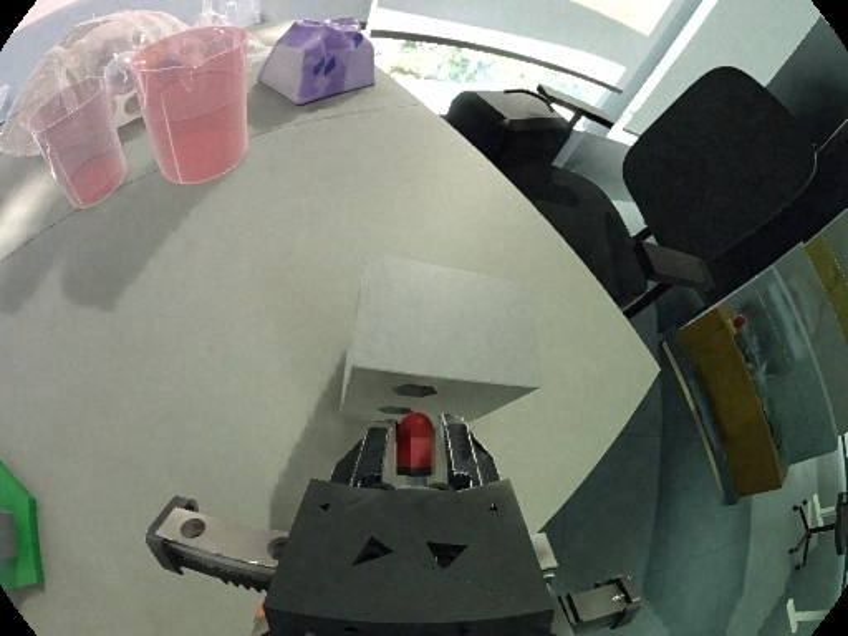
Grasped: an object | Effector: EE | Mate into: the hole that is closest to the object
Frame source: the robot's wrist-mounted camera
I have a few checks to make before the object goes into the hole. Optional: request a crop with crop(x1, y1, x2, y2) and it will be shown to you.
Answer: crop(320, 350, 490, 520)
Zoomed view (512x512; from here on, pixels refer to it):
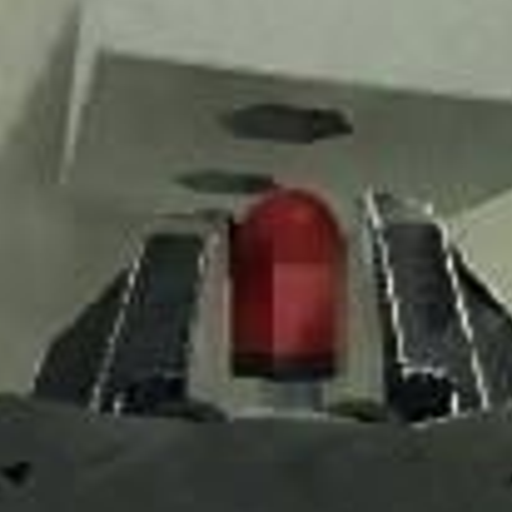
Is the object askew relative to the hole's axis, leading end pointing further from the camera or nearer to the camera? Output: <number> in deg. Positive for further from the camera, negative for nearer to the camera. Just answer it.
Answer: -8
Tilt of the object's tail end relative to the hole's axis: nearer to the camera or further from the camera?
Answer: further
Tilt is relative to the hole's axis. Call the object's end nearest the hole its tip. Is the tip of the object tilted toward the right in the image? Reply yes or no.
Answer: no
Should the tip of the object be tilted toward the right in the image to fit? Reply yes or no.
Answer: yes
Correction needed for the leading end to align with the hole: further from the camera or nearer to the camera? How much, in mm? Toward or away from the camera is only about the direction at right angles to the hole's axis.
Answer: Hard to tell from this view: somewhere between 7.0 mm nearer and 4.0 mm further. I'd look again from closer, or from another side.
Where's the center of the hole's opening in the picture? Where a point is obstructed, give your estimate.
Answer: x=284, y=124
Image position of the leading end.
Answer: x=289, y=187
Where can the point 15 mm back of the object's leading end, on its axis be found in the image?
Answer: x=289, y=300
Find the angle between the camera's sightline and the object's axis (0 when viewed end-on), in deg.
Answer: 86
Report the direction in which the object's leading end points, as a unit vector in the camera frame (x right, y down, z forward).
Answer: [-0.01, -0.94, 0.34]
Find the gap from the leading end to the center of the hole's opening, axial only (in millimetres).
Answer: 7.5
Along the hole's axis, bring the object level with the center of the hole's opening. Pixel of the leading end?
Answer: x=291, y=133
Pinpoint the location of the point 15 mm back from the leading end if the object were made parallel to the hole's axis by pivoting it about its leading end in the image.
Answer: x=284, y=299
